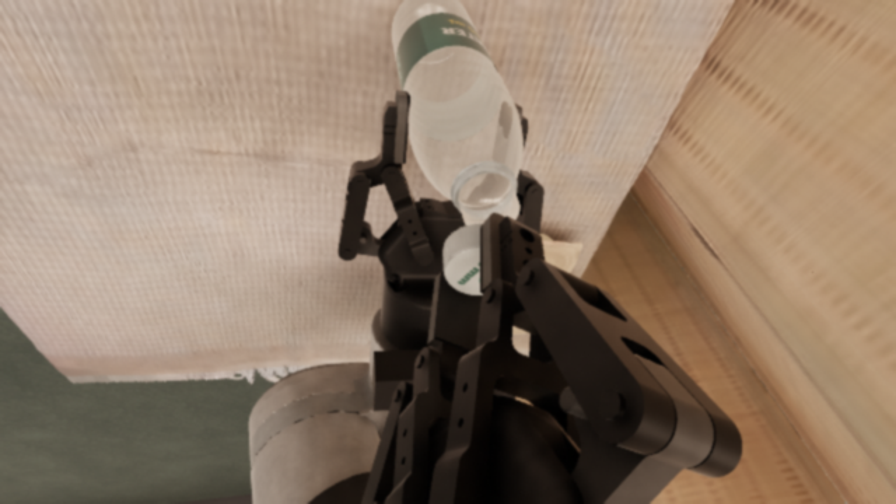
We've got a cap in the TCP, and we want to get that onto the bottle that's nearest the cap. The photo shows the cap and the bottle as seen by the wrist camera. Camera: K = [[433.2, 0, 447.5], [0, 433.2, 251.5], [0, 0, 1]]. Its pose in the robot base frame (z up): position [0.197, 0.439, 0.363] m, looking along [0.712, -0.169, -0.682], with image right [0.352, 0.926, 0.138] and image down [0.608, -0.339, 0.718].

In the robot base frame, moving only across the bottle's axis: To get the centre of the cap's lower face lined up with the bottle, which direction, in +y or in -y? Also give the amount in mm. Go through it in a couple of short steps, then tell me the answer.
Move right ≈ 9.5 mm, along [0.10, 1.00, 0.00]
Move away from the camera ≈ -0.6 mm, along [1.00, -0.10, 0.00]
y: 9.5 × 1.0 + -0.6 × -0.1 = 9.6 mm
Answer: +y, 9.6 mm
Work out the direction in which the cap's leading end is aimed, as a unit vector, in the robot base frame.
[0.06, 0.13, -0.99]
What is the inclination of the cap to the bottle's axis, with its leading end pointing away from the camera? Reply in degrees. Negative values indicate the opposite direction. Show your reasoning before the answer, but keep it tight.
Leading end at x=479, y=250
10 mm back along its center line: x=480, y=267
If it were straight, that would be at x=484, y=267
The difference has a component of 0.8 px toward the camera
At about 1.58 px/mm, that's 0.8 / 1.58 = 0.5 mm
Its back end leans asin(0.5 / 10) = 3° that way, so its leading end points away from the camera
Answer: 3
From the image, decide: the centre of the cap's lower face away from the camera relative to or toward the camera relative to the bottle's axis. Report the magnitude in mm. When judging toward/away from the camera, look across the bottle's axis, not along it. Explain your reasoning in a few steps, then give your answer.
Leading end at x=479, y=250, bottle at x=491, y=212
Gap along the axis ≈ 19.1 mm
Pushed straight on, it lands at x=471, y=219
Its miss has a component of 1.0 px away from the camera
Scale that way ≈ 1.61 px/mm
Offset = 1.0 / 1.61 = 0.6 mm
Answer: away, 0.6 mm
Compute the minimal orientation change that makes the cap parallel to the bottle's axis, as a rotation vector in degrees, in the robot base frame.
[-8, 4, 0]
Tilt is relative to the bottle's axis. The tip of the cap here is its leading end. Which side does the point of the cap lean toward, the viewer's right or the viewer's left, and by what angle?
The viewer's right, 8°
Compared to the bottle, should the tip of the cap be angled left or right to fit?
Left.
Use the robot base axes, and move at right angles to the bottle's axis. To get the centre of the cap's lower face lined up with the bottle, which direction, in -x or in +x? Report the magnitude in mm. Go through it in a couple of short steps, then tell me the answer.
Move right ≈ 9.5 mm, along [0.10, 1.00, 0.00]
Move away from the camera ≈ -0.6 mm, along [1.00, -0.10, 0.00]
x: 9.5 × 0.1 + -0.6 × 1.0 = 0.4 mm
Answer: +x, 0.4 mm
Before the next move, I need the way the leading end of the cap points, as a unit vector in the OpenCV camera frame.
[0.01, -0.72, 0.70]
